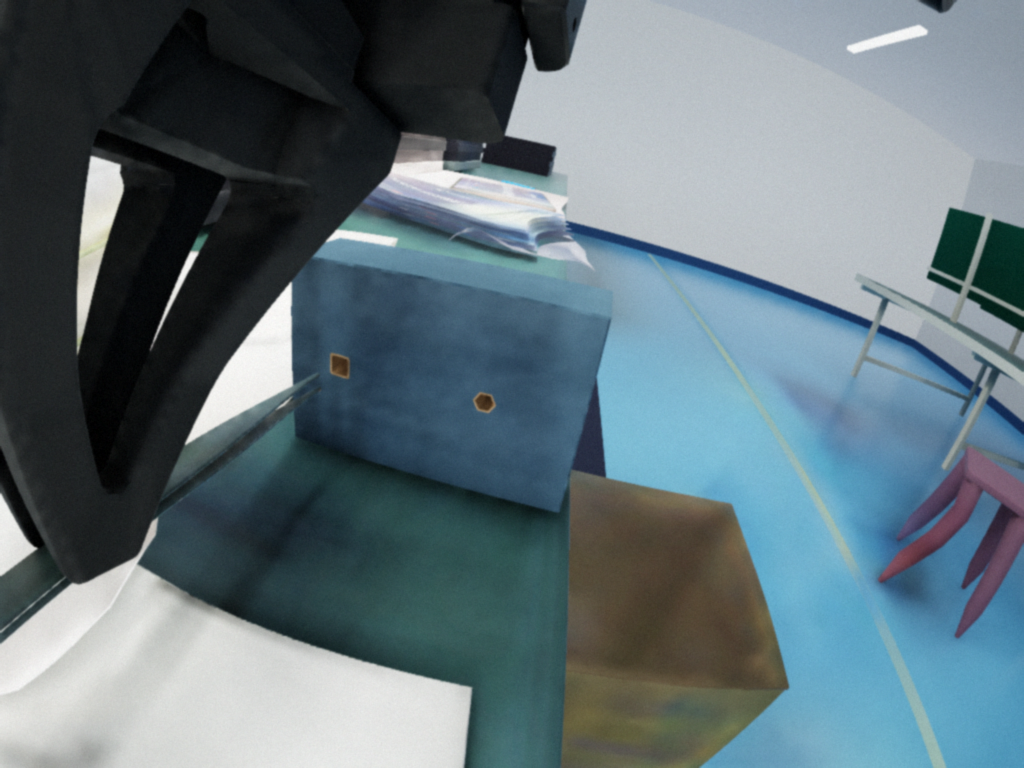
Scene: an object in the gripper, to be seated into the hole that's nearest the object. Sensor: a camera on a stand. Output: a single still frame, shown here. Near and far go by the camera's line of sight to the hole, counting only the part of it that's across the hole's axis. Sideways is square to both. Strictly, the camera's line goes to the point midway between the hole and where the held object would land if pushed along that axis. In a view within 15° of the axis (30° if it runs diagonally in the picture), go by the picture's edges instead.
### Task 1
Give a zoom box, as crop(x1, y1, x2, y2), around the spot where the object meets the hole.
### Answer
crop(240, 310, 380, 450)
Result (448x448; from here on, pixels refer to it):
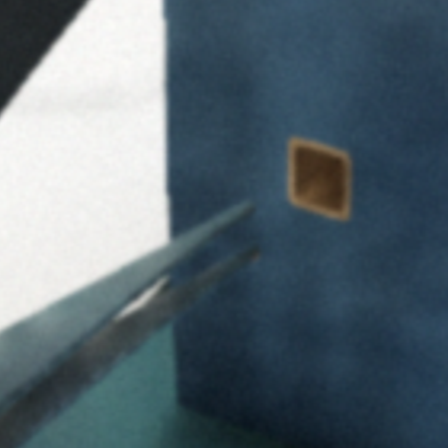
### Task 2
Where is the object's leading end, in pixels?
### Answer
(253, 228)
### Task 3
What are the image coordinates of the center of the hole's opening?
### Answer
(319, 179)
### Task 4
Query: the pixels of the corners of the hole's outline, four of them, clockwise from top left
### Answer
(294, 143), (345, 156), (344, 214), (294, 200)
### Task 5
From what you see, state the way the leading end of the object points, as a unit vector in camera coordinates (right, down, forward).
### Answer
[0.19, -0.32, 0.93]
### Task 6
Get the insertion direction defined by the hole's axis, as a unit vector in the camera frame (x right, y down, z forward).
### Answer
[0.20, -0.41, 0.89]
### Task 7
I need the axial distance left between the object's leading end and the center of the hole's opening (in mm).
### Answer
10.7
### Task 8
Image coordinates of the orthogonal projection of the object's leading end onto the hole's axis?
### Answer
(257, 227)
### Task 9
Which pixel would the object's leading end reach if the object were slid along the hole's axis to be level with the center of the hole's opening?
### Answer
(315, 179)
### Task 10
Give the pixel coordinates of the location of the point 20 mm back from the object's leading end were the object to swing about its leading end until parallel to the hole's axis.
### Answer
(118, 336)
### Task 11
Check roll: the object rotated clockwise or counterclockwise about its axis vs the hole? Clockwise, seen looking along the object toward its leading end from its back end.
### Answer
Counterclockwise
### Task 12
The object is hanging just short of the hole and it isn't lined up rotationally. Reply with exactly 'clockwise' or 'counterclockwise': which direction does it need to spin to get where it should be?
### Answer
clockwise
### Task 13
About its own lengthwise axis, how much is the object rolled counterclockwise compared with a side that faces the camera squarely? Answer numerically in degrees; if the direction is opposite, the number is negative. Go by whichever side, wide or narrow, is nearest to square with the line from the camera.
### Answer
-31
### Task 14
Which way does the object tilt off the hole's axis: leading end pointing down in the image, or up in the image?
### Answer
Down
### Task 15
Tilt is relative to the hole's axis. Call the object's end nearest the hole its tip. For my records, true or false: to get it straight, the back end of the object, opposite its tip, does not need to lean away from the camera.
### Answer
False
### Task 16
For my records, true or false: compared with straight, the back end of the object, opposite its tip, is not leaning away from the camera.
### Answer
True
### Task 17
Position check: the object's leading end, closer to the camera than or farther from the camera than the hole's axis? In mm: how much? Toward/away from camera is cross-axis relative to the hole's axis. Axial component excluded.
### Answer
0.4 mm farther
